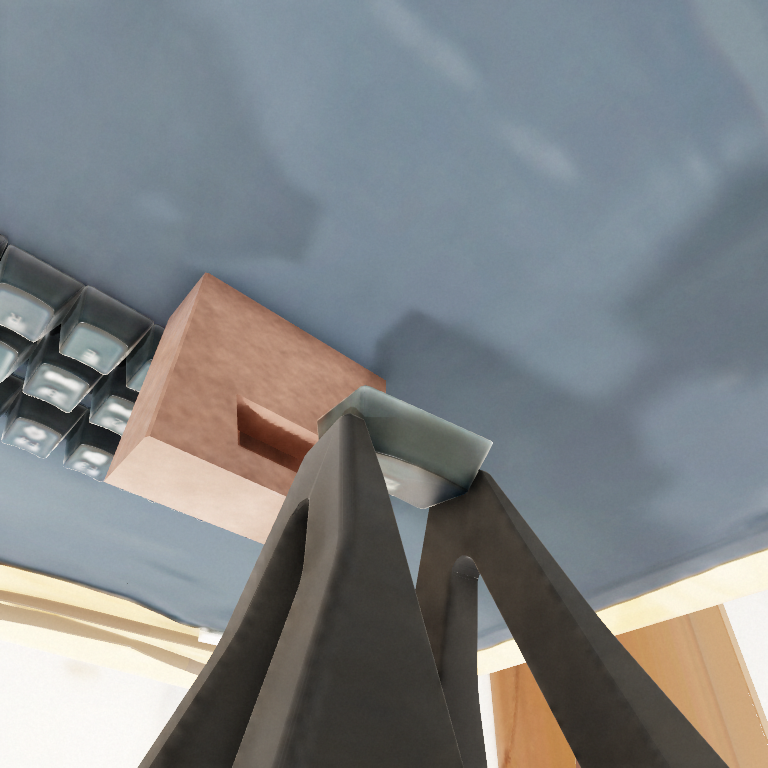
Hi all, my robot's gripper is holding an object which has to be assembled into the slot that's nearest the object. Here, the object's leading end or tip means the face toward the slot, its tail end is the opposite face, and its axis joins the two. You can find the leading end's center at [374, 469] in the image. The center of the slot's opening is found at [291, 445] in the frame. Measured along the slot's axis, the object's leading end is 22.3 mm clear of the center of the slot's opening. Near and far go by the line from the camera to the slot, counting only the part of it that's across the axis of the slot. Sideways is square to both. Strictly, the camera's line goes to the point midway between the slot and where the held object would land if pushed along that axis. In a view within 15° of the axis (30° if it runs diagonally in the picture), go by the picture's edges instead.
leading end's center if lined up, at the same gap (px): [353, 394]
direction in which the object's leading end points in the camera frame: [-0.53, 0.42, 0.73]
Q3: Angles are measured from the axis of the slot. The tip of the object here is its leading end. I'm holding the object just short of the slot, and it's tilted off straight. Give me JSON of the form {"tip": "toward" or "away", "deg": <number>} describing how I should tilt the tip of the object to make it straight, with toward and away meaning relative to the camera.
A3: {"tip": "toward", "deg": 13}
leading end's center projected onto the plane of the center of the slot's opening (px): [306, 515]
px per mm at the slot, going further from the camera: 3.2
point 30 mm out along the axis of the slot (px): [378, 374]
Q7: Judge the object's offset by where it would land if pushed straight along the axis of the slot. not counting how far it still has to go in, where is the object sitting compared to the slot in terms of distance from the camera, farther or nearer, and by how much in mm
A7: nearer, 8.7 mm
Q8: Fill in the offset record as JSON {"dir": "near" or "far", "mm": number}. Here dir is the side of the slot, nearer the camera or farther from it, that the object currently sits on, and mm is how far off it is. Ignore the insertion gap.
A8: {"dir": "near", "mm": 8.7}
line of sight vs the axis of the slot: 46°
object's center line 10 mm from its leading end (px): [404, 451]
